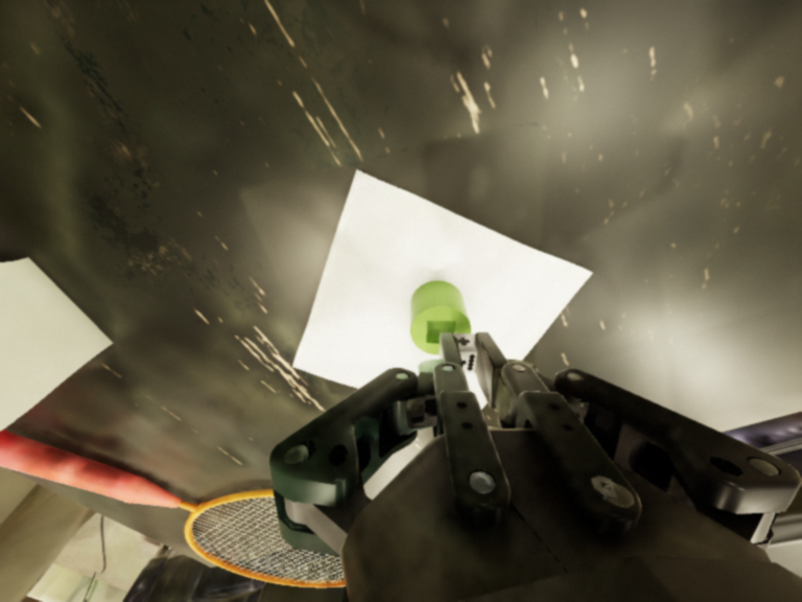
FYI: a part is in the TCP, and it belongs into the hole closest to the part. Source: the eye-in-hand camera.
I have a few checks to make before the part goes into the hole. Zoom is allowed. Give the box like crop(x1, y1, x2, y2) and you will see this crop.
crop(410, 270, 520, 380)
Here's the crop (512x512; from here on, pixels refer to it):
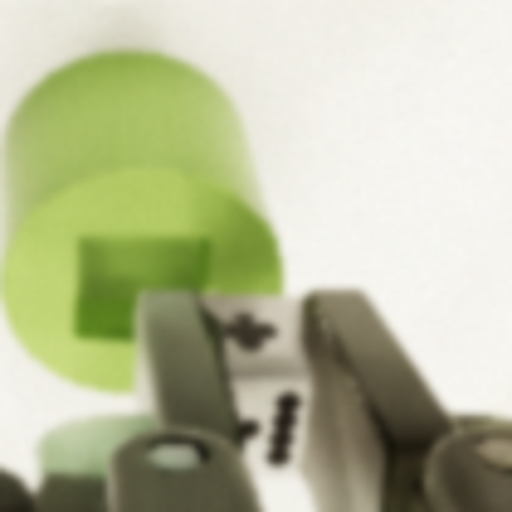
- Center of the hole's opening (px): [141, 290]
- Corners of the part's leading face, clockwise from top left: [172, 288], [302, 292], [283, 394], [159, 390]
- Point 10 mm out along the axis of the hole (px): [147, 337]
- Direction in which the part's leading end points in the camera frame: [0.02, -0.51, 0.86]
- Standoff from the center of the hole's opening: 14 mm
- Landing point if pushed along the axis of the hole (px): [214, 274]
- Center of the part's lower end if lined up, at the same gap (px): [150, 358]
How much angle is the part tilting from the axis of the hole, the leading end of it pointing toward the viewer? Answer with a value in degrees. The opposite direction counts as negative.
0
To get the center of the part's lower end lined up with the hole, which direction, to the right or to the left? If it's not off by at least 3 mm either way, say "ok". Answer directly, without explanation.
Left
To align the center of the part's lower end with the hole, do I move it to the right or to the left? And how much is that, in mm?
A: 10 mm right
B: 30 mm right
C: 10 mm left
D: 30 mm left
C
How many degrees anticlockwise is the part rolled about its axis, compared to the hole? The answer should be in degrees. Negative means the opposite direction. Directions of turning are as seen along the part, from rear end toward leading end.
-1
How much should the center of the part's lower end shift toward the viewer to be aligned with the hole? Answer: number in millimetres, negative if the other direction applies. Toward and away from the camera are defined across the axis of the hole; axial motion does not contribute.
-1
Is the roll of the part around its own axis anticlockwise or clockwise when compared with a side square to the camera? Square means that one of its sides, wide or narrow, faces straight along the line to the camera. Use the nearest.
Clockwise
